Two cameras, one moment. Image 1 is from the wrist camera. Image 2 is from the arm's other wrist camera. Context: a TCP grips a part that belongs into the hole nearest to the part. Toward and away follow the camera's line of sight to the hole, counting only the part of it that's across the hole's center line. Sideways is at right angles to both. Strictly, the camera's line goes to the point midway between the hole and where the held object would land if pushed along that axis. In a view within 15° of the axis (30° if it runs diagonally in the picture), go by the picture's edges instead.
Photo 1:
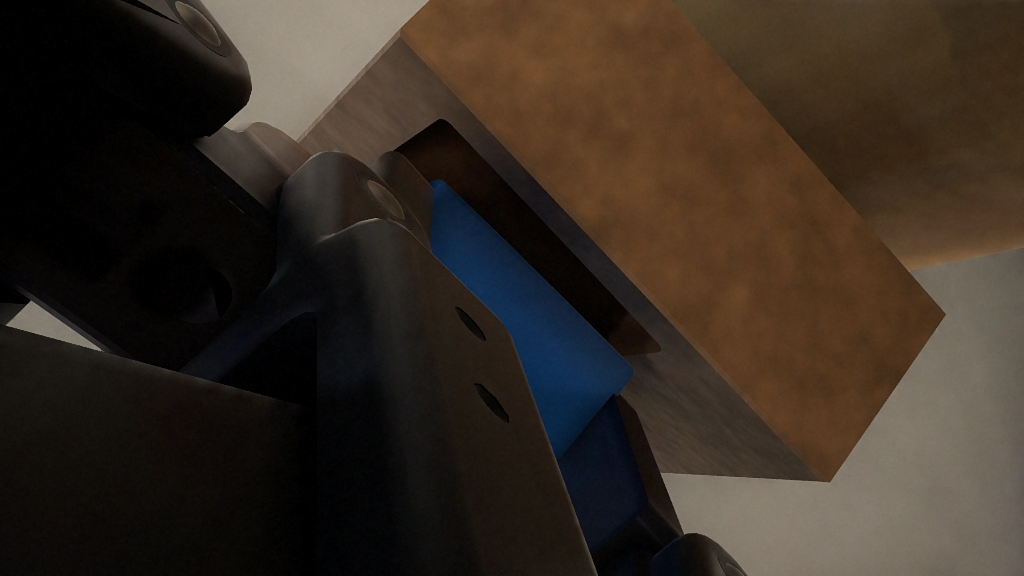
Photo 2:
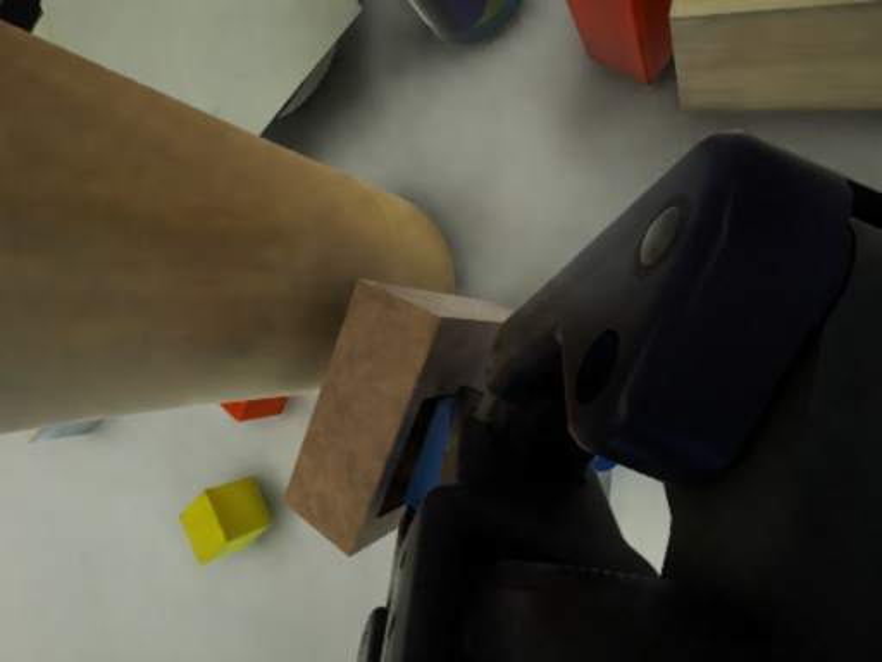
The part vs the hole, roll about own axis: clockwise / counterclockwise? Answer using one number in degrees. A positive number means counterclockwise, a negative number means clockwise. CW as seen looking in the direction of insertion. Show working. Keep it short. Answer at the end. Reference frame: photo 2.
Across its leading end, its midline runs from (417, 492) to (454, 394)
Matched to the hole, that would run from (415, 493) to (456, 394)
So it's rolled about 4° counterclockwise
=> 4

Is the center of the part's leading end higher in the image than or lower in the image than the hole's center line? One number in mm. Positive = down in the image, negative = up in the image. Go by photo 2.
-4.5

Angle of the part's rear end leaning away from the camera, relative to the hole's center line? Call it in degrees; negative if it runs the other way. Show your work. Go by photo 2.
If it were straight, the part would be seen about 69° from end-on
It's seen about 66° from end-on
Its rear end leans 69 - 66 = 3° toward the camera, so its leading end points away from the camera
=> -3

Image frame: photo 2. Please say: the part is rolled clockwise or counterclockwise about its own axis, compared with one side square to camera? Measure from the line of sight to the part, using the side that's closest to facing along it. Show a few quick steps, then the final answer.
Across its leading end, its midline runs from (417, 492) to (454, 394)
Square to the camera, that would run from (403, 495) to (466, 397)
So it's rolled about 30° counterclockwise
=> counterclockwise

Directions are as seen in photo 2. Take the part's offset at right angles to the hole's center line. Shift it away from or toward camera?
Toward

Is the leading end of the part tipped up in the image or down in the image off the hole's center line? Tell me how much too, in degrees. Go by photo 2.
up, 2°

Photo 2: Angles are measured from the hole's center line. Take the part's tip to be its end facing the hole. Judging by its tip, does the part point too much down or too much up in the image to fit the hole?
up
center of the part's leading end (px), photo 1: (516, 286)
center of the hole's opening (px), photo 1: (520, 249)
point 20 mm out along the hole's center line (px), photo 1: (411, 371)
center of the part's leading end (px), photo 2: (435, 445)
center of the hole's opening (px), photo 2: (418, 453)
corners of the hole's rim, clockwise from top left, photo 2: (421, 399), (458, 392), (415, 499), (375, 520)
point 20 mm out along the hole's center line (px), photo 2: (477, 491)
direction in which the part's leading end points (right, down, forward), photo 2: [-0.77, -0.40, 0.50]
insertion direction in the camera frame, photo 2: [-0.80, -0.39, 0.45]
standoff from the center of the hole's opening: 2.3 mm
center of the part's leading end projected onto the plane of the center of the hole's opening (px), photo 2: (429, 441)
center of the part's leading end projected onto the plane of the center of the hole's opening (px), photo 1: (527, 273)

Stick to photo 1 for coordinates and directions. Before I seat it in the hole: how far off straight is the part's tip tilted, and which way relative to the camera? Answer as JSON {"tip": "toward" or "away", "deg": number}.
{"tip": "away", "deg": 3}

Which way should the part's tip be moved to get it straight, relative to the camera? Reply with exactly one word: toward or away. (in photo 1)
toward
